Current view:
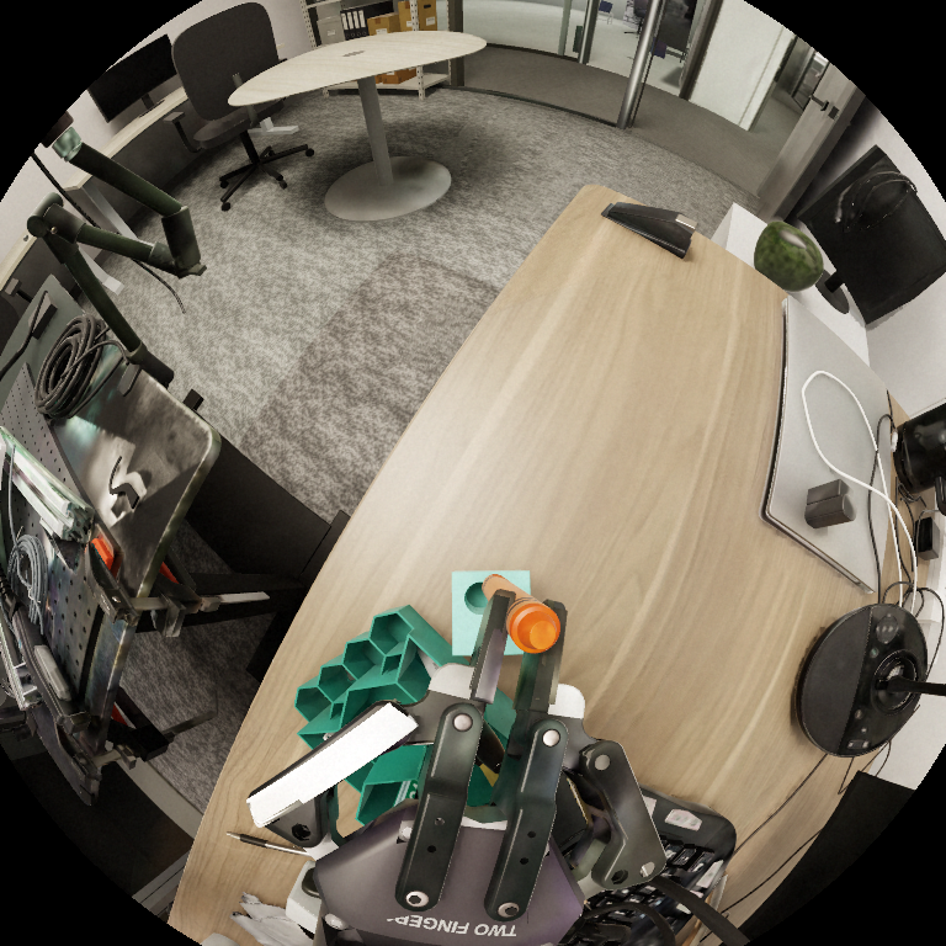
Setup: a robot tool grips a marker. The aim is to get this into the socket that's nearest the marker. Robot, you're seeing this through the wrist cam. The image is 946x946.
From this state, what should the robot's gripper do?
Swing the marker's rear end 3° left and 4° toward the top of the picture, pivoting on its leading end. Shift the marker 7.7 mm left and 7.1 mm toward the bottom of the picture. Then guide it straight in.
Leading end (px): (494, 586)
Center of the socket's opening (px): (481, 598)
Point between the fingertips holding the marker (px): (523, 603)
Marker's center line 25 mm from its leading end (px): (500, 592)
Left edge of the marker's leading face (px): (482, 586)
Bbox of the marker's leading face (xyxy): [482, 573, 507, 598]

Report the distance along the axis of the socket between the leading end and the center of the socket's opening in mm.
Can't tell exactly when looking along the axis: probably 0 to 17 mm. A side view would settle it.
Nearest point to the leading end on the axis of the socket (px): (481, 598)
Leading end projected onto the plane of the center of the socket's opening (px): (494, 586)
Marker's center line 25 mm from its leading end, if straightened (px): (497, 589)
